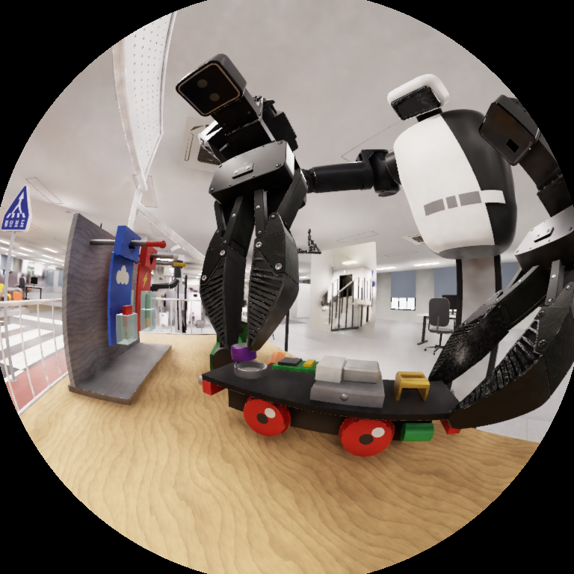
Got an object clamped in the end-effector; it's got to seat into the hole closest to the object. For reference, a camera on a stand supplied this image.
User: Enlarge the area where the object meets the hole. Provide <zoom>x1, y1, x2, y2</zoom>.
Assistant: <zoom>190, 300, 290, 400</zoom>
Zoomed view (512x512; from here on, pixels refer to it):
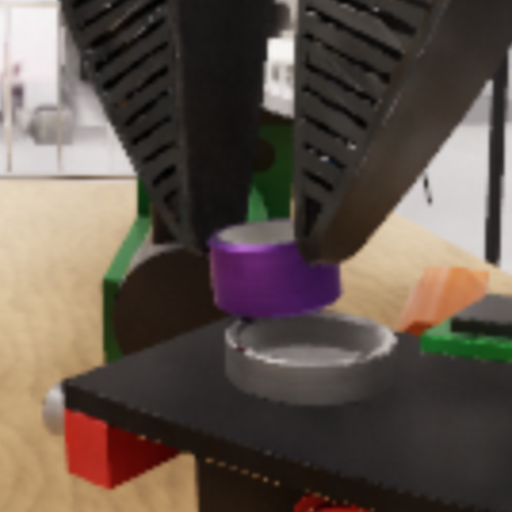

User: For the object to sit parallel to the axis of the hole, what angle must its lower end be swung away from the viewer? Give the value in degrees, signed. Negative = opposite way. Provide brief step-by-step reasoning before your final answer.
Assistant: If it were straight, the object would be seen about 73° from end-on
It's seen about 74° from end-on
Its rear end leans 74 - 73 = 1° away from the viewer, so its lower end points toward the viewer
So: +1

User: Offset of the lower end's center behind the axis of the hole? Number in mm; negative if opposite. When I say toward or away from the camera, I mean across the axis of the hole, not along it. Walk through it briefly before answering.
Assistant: Lower end at (279, 300), hole at (311, 334)
Gap along the axis ≈ 3.1 mm
Pushed straight in, it lands at (279, 321)
Its miss has a component of 12.5 px away from the viewer
Scale that way ≈ 2.3 px/mm
Offset = 12.5 / 2.3 = 5.4 mm
So: +5.4

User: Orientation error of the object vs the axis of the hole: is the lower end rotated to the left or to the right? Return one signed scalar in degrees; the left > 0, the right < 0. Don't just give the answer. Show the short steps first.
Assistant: Lower end at (279, 300)
10 mm back along its center line: (271, 231)
If it were straight, that would be at (279, 232)
The difference has a component of 8.4 px to the left
At about 7.23 px/mm, that's 8.4 / 7.23 = 1.2 mm
Its rear end leans asin(1.2 / 10) = 7° that way, so its lower end points to the right
So: -7

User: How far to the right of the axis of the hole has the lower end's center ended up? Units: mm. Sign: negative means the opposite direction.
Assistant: -4.4

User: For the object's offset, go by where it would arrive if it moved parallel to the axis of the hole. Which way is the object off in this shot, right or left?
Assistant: It's off to the left.

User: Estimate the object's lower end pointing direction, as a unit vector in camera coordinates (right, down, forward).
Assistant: [0.08, 1.00, -0.05]

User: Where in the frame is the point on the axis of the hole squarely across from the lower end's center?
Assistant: (311, 313)
